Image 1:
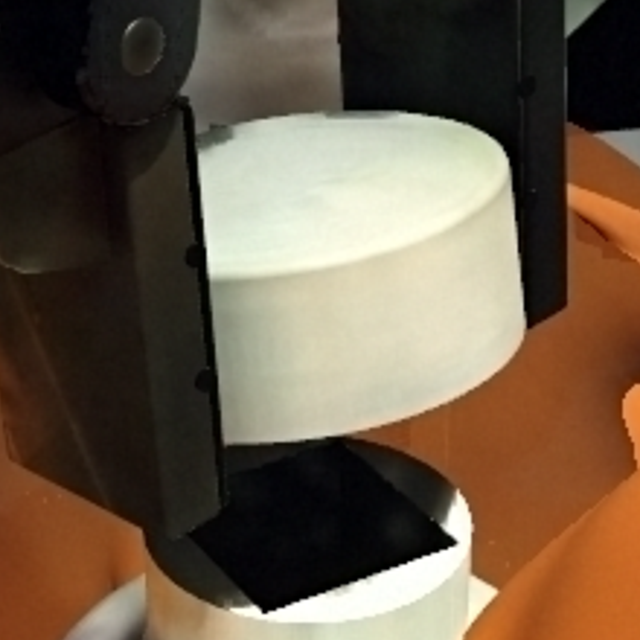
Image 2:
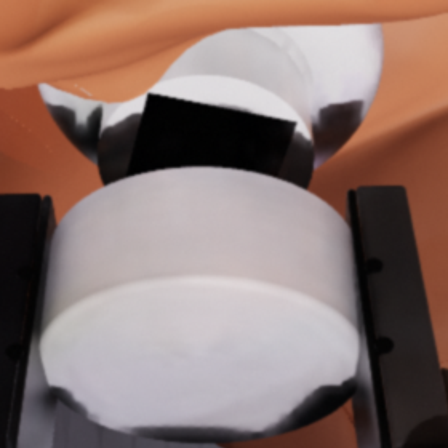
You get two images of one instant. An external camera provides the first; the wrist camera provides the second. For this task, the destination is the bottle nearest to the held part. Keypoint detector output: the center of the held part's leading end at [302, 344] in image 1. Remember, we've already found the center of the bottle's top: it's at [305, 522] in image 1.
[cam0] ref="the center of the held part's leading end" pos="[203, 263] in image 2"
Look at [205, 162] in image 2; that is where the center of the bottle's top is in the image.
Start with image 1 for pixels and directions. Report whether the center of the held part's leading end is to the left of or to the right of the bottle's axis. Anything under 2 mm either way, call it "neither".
neither
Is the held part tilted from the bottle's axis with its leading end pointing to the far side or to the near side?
near side
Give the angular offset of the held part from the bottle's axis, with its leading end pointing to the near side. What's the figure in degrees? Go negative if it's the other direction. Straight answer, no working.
7
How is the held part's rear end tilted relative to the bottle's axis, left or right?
left
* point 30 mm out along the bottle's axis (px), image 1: [304, 240]
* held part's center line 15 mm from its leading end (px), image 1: [280, 187]
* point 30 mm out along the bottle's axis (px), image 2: [202, 326]
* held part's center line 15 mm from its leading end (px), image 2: [201, 369]
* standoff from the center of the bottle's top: 19.4 mm
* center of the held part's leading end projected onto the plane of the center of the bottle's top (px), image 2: [205, 164]
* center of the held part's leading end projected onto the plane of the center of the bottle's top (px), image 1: [304, 521]
